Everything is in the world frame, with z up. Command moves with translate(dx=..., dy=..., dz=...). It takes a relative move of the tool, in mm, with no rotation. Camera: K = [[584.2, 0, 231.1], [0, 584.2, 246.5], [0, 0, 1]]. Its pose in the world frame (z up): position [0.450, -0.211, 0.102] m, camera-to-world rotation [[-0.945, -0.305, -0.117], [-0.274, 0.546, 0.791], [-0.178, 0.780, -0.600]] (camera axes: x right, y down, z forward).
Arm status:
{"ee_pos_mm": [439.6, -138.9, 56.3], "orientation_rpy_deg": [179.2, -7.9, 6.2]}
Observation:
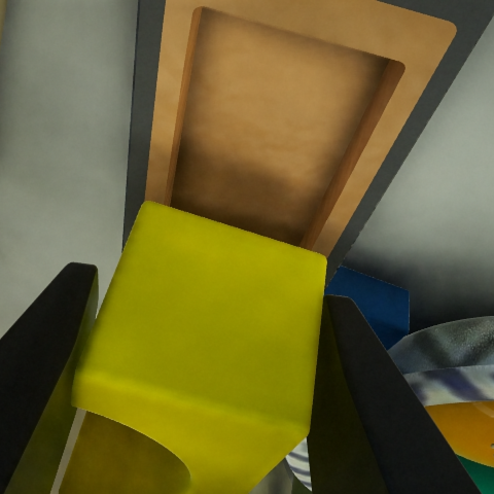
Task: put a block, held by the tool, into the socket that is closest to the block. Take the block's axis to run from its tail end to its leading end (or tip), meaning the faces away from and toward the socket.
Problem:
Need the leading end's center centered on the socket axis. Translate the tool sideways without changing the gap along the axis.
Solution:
translate(dx=-2.2, dy=-18.9, dz=0.0)

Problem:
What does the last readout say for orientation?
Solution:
[179.2, -7.9, 6.2]
